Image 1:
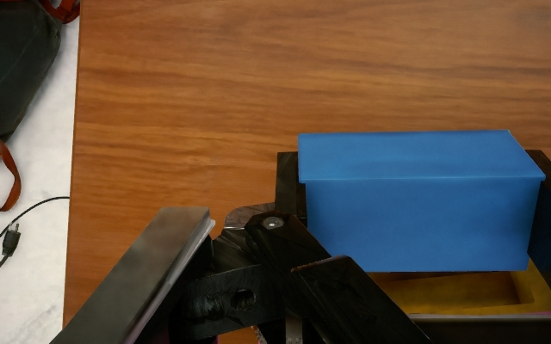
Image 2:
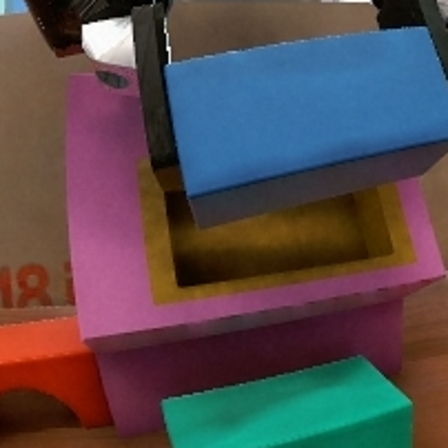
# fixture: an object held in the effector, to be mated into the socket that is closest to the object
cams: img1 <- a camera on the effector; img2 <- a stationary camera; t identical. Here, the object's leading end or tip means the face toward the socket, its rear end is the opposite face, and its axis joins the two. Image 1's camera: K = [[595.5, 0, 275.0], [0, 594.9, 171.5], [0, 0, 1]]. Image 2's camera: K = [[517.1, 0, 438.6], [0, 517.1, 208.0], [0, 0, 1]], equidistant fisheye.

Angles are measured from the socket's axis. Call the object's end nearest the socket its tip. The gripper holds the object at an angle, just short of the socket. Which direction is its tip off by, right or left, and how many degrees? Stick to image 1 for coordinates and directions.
Left, 10 degrees

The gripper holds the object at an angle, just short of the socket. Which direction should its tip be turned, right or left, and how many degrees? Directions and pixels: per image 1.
Right, 10 degrees

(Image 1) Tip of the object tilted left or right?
Left

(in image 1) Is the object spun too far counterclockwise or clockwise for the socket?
Counterclockwise

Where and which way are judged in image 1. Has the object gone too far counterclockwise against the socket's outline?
Yes

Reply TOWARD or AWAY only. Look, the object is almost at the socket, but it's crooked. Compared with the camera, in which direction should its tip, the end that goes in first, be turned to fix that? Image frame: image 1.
AWAY

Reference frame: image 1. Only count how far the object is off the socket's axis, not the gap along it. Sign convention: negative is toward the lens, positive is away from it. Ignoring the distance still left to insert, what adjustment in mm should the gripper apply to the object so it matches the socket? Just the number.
9.7

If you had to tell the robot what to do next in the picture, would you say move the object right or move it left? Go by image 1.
I'd say move it right.

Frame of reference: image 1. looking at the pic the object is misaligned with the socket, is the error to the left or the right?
to the left

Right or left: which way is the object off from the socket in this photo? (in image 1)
It's off to the left.
